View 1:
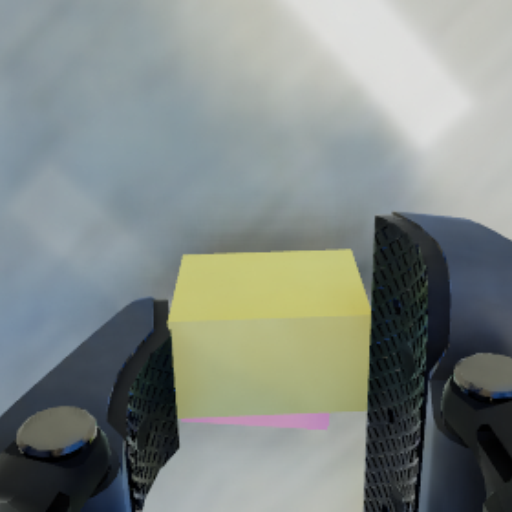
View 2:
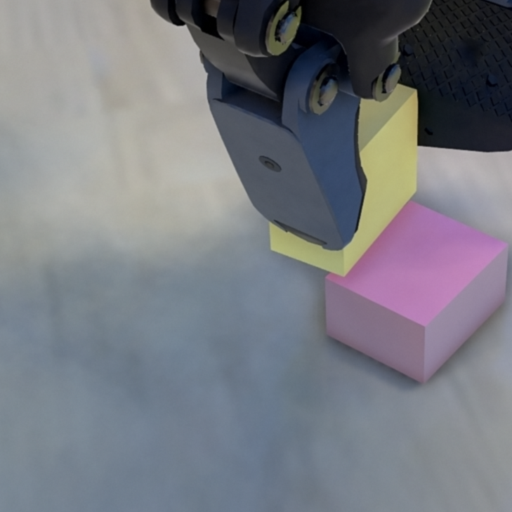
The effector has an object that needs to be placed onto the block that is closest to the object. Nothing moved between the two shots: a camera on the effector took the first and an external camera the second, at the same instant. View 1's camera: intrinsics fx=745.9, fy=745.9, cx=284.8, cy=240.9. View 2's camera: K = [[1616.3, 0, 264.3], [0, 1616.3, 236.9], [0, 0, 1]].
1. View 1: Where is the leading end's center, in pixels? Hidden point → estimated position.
(268, 294)
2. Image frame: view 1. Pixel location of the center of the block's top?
(259, 374)
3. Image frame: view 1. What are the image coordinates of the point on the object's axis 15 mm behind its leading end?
(270, 333)
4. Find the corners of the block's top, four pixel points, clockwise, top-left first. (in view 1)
(186, 313), (342, 324), (328, 430), (180, 421)
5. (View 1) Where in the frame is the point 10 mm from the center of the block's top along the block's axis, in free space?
(259, 403)
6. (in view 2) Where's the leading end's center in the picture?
(344, 219)
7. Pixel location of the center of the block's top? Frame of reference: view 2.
(417, 260)
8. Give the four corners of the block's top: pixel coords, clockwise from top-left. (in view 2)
(324, 277), (410, 199), (509, 243), (425, 327)
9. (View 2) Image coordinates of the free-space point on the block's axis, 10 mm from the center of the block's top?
(418, 222)
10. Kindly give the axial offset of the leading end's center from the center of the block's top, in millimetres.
1.7
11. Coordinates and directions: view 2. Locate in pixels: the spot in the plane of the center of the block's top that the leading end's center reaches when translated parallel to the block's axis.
(345, 226)
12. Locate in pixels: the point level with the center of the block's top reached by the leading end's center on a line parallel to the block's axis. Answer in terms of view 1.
(268, 290)
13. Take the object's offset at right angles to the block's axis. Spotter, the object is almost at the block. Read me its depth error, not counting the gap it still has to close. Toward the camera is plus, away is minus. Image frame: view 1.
+17.9 mm
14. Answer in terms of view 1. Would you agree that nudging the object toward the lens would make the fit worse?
Yes
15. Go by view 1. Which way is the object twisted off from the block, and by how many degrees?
Counterclockwise, 7°
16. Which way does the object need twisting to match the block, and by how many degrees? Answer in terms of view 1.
Clockwise, 7°
